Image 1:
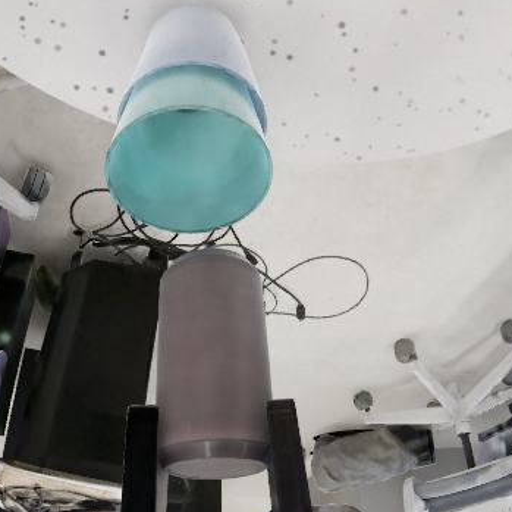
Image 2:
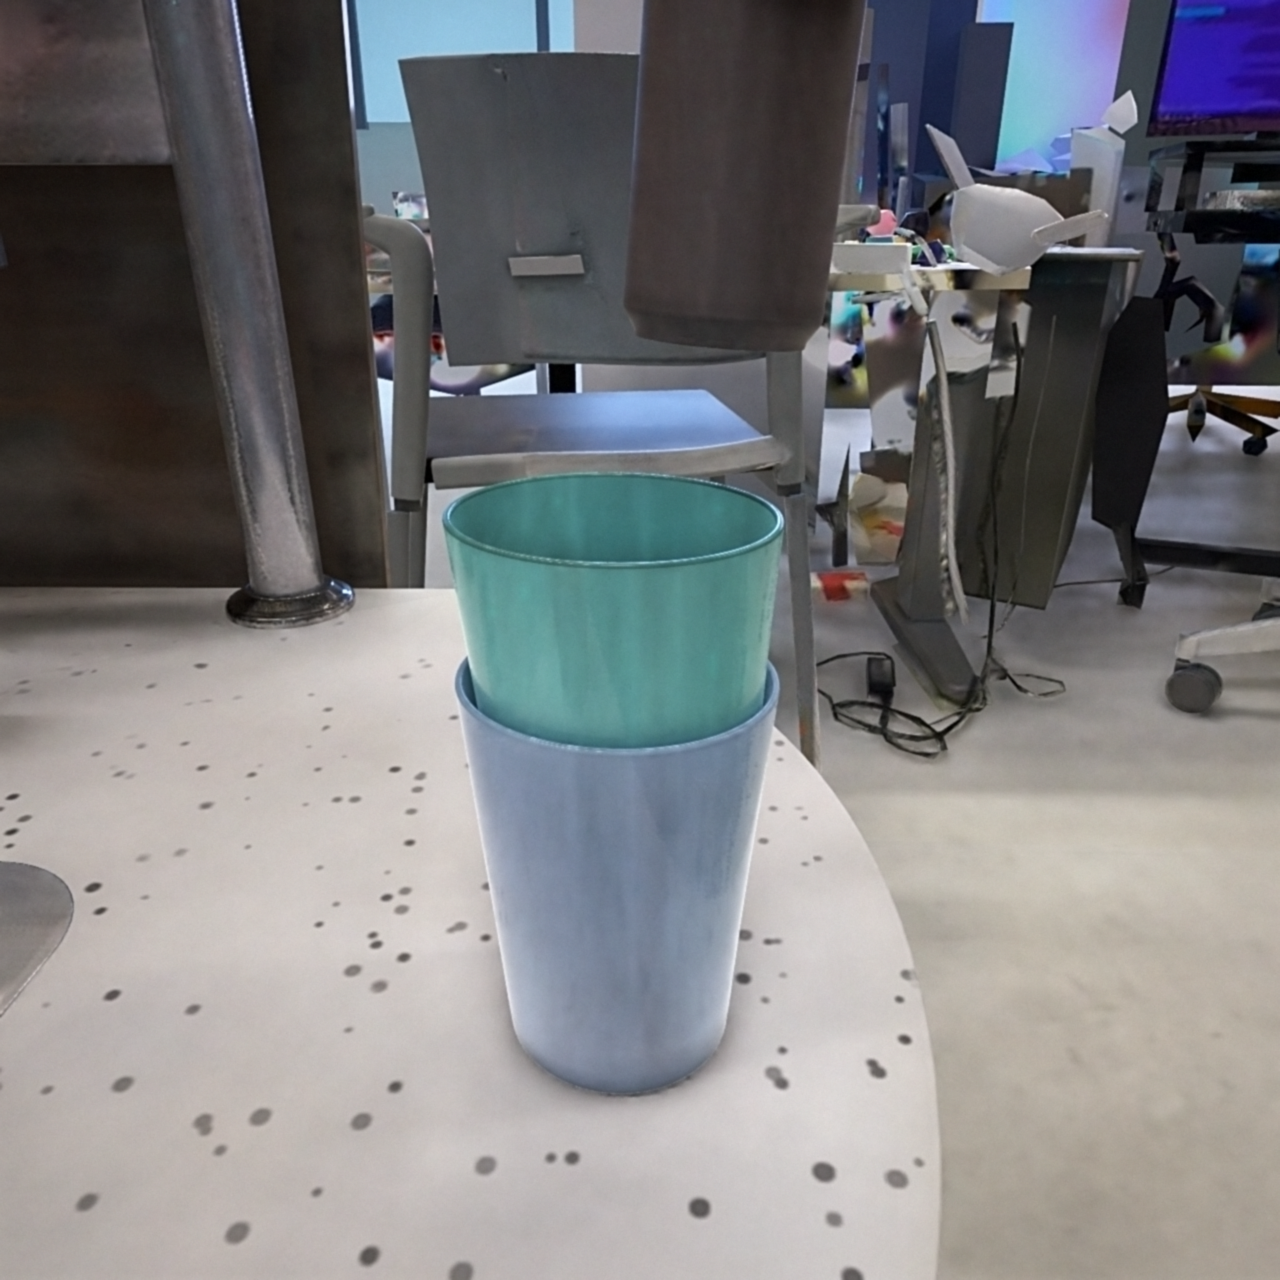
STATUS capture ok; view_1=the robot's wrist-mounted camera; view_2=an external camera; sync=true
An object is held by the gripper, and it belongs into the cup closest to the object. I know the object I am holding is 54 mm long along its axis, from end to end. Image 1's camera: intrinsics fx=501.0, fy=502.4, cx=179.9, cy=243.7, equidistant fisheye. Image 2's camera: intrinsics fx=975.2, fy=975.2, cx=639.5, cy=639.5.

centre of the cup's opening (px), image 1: (188, 176)
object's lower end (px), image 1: (210, 274)
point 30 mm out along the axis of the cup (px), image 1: (186, 256)
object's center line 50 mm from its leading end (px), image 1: (215, 454)
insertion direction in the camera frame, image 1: [0.03, -0.73, 0.68]
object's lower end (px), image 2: (719, 342)
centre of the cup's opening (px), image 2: (614, 513)
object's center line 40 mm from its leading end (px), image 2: (753, 12)
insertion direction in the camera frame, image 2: [0.00, 0.92, 0.39]
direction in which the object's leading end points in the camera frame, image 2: [-0.08, 0.93, 0.36]
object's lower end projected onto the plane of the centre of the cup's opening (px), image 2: (714, 496)
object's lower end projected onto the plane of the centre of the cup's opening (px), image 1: (209, 218)

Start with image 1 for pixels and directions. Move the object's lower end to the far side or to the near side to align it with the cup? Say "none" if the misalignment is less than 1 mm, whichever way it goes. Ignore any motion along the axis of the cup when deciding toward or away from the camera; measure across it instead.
near side

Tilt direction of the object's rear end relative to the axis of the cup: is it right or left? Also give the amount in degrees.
right, 1°

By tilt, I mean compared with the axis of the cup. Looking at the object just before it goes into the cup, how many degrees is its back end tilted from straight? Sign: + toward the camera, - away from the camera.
-5°

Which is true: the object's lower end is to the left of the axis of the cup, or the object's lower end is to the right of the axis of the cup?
right

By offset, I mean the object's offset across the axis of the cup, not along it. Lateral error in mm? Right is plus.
6.1 mm

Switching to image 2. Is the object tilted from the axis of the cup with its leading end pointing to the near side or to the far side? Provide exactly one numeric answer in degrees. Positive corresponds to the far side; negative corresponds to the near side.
-2

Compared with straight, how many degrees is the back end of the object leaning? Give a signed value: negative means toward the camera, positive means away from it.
+2°
